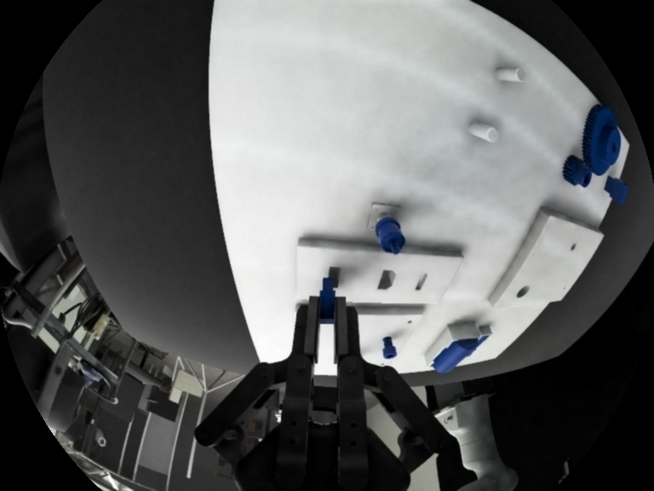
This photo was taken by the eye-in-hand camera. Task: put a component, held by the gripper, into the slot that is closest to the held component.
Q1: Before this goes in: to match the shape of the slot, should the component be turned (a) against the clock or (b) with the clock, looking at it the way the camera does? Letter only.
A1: b

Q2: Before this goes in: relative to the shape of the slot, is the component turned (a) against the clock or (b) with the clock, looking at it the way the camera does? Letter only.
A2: a

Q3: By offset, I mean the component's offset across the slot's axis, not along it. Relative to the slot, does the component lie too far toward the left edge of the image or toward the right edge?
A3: It lies too far toward the left edge.

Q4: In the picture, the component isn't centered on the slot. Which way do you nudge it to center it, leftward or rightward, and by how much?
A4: Rightward, 3.9 mm

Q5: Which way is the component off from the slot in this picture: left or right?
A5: left

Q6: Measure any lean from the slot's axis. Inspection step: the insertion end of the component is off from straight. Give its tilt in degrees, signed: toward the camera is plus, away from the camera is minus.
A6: 15°

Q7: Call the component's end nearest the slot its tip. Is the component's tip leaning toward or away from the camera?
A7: It's leaning toward the camera.

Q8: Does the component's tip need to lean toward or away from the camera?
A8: It needs to lean away from the camera.

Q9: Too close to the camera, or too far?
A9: Too far.
